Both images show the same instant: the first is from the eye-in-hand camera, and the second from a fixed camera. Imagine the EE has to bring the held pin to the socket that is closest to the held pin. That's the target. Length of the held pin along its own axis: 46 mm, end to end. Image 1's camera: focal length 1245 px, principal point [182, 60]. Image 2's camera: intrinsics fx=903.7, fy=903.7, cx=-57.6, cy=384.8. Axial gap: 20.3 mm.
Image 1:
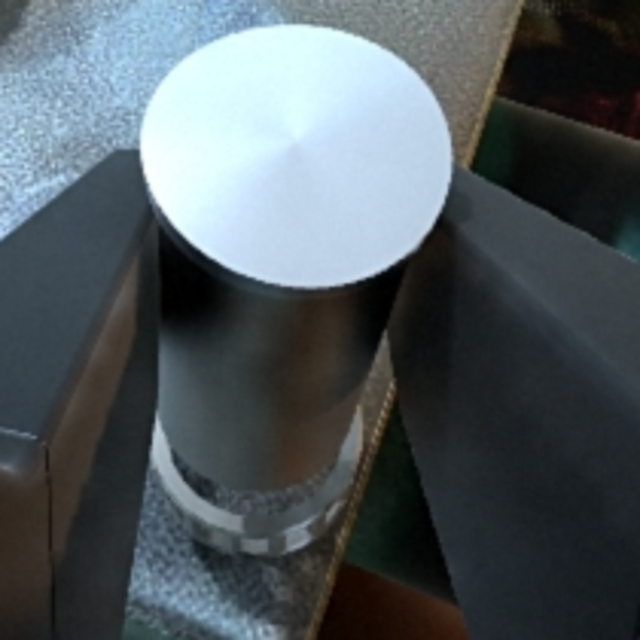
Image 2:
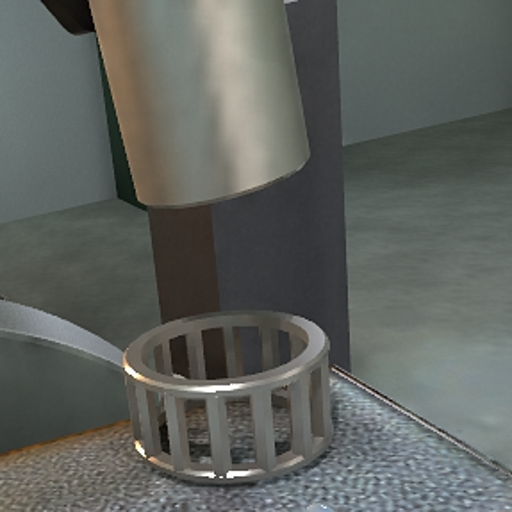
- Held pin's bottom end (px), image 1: [254, 393]
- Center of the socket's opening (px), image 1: [253, 423]
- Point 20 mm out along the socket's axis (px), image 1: [253, 368]
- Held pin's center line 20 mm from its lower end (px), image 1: [268, 304]
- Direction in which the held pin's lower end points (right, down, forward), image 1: [-0.02, 0.60, 0.80]
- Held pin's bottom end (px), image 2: [221, 179]
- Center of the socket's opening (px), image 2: [221, 345]
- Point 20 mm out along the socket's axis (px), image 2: [206, 188]
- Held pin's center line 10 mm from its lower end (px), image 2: [204, 95]
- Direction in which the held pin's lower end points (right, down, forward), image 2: [0.31, 0.88, 0.36]
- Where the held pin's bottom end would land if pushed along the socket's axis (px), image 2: [236, 338]
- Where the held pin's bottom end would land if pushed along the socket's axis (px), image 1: [254, 446]
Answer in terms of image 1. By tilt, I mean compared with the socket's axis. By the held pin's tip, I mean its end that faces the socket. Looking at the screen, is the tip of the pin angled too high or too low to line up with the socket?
Too low
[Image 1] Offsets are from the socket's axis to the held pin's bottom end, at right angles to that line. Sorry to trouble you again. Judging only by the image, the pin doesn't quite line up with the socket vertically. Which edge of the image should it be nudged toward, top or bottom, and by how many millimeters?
Top, 3 mm
